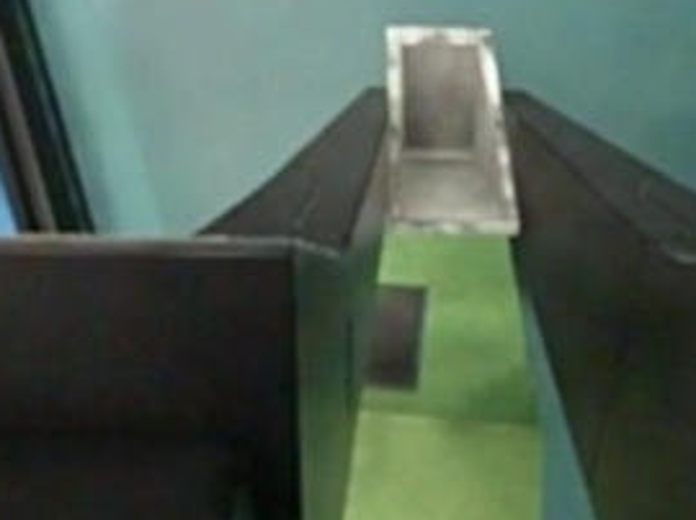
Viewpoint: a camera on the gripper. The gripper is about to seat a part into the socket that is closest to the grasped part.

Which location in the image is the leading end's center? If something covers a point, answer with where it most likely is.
(442, 198)

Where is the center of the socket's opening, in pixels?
(366, 327)

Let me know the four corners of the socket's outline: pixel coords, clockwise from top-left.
(332, 283), (423, 289), (412, 386), (292, 376)

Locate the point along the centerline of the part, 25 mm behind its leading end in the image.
(446, 51)

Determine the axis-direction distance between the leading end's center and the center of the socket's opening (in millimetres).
27 mm

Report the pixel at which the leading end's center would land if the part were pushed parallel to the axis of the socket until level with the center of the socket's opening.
(439, 351)

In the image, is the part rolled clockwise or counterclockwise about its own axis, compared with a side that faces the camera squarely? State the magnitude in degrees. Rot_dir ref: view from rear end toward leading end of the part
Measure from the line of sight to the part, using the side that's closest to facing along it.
counterclockwise, 7°

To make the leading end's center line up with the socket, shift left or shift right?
left

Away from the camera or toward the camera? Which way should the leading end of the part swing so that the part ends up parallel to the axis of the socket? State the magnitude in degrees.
toward, 1°

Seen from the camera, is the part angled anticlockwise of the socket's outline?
Yes

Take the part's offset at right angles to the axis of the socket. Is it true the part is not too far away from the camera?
Yes

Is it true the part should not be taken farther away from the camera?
No
